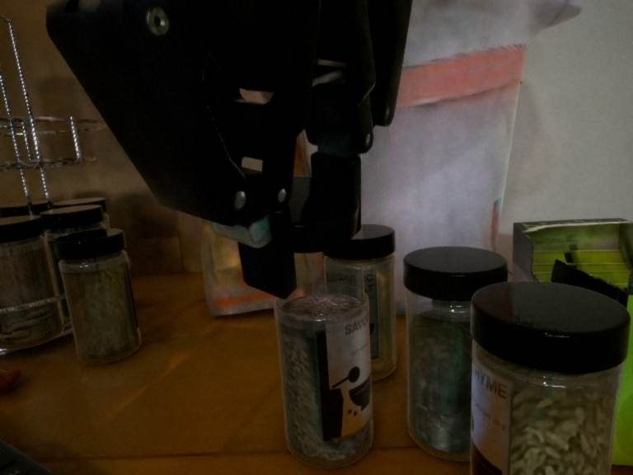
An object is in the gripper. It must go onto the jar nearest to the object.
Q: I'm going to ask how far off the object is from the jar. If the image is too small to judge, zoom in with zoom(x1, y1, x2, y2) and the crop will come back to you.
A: zoom(180, 150, 410, 380)
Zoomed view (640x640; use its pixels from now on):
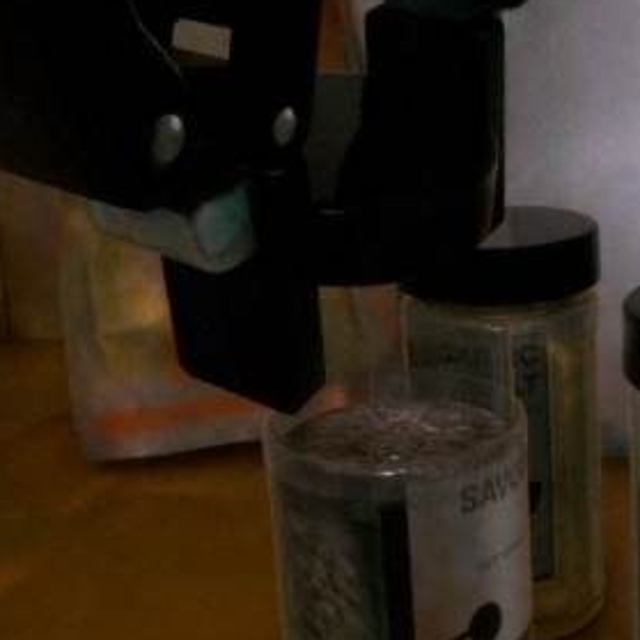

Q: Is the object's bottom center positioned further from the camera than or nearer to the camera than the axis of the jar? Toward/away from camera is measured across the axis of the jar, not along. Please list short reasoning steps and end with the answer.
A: Bottom at (339, 204), jar at (393, 410)
Gap along the axis ≈ 37.7 mm
Pushed straight on, it lands at (356, 443)
Its miss has a component of 29.8 px nearer to the camera
Scale that way ≈ 2.33 px/mm
Offset = 29.8 / 2.33 = 12.8 mm
Answer: Nearer

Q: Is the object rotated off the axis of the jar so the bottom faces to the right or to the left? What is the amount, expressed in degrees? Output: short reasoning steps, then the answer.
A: Bottom at (339, 204)
10 mm back along its center line: (341, 144)
If it were straight, that would be at (334, 137)
The difference has a component of 6.8 px to the right
At about 6.9 px/mm, that's 6.8 / 6.9 = 1.0 mm
Its top leans asin(1.0 / 10) = 6° that way, so its bottom points to the left
Answer: Left, 6 deg

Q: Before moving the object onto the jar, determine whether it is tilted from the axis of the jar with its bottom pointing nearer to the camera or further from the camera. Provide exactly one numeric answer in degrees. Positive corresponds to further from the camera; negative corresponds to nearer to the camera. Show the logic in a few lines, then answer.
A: If it were straight, the object would be seen about 79° from end-on
It's seen about 61° from end-on
Its top leans 79 - 61 = 18° nearer to the camera, so its bottom points further from the camera
Answer: 18

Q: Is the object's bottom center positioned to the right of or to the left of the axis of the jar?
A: Left

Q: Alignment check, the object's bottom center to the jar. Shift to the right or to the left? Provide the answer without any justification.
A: Right
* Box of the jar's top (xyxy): [262, 367, 525, 464]
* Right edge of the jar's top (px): (524, 401)
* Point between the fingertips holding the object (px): (357, 304)
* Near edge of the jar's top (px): (399, 463)
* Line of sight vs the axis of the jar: 69 deg
